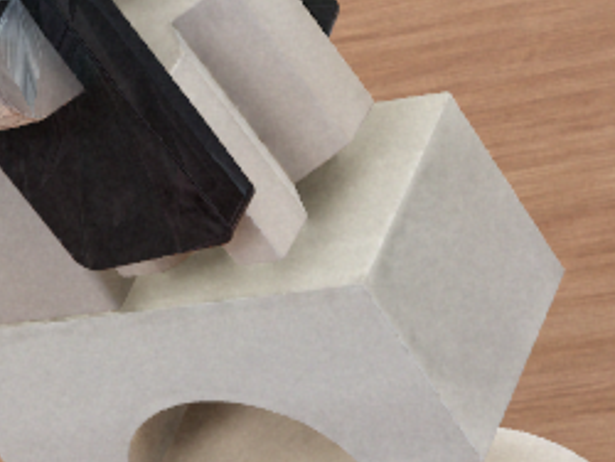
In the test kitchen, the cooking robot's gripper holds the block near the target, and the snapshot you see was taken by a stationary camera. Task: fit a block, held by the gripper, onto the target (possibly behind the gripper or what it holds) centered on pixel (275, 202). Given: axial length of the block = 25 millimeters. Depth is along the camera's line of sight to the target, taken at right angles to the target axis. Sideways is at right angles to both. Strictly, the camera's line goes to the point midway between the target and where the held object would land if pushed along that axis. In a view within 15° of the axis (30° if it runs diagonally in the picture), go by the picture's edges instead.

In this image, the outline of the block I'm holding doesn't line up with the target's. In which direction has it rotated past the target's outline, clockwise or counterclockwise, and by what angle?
Clockwise, 6°.

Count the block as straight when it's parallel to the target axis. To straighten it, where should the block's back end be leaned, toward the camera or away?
It should be leaned toward the camera.

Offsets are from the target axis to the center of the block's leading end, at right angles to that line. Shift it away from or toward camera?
Away

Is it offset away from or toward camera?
Toward

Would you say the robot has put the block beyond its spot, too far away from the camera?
No

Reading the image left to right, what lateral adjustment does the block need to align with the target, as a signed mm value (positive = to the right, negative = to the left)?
+1.7 mm

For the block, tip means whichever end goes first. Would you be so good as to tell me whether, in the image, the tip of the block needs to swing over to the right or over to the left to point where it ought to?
It needs to swing 3° over to the left.

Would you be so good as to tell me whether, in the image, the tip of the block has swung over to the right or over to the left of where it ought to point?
It has swung 3° over to the right.
